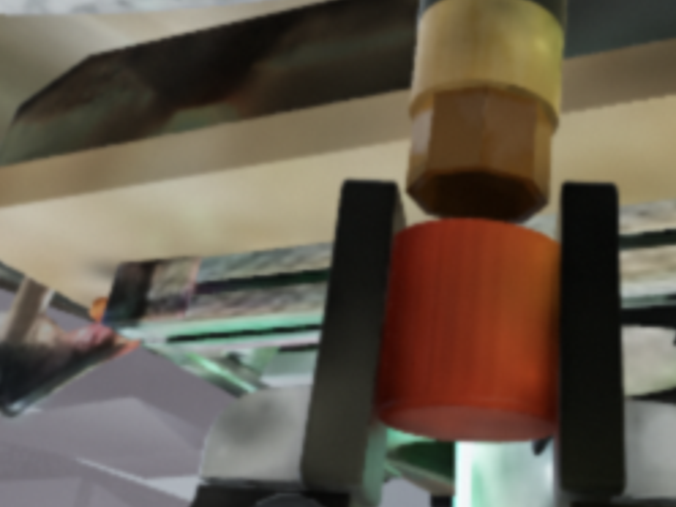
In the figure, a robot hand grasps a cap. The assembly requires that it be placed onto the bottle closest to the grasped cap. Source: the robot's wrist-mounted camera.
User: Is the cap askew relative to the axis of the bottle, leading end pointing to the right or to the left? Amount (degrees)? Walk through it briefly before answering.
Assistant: Leading end at (479, 252)
20 mm back along its center line: (468, 412)
If it were straight, that would be at (467, 411)
The difference has a component of 0.9 px to the right
At about 8.45 px/mm, that's 0.9 / 8.45 = 0.1 mm
Its back end leans asin(0.1 / 20) = 0° that way
Final answer: 0°

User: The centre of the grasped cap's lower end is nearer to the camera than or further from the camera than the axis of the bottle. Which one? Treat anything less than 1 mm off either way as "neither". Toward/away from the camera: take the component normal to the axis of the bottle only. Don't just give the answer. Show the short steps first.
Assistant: Leading end at (479, 252), bottle at (477, 198)
Gap along the axis ≈ 6.7 mm
Pushed straight on, it lands at (483, 205)
Its miss has a component of 6.9 px further from the camera
Scale that way ≈ 3.24 px/mm
Offset = 6.9 / 3.24 = 2.1 mm
Final answer: further

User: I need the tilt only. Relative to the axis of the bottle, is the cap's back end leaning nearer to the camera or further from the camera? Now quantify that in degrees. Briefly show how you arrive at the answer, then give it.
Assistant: Leading end at (479, 252)
20 mm back along its center line: (468, 412)
If it were straight, that would be at (467, 411)
The difference has a component of 1.0 px further from the camera
At about 2.11 px/mm, that's 1.0 / 2.11 = 0.5 mm
Its back end leans asin(0.5 / 20) = 1° that way, so its leading end points nearer to the camera
Final answer: further, 1°
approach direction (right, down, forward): [0.07, -0.83, 0.55]
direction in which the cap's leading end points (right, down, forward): [0.07, -0.85, 0.53]
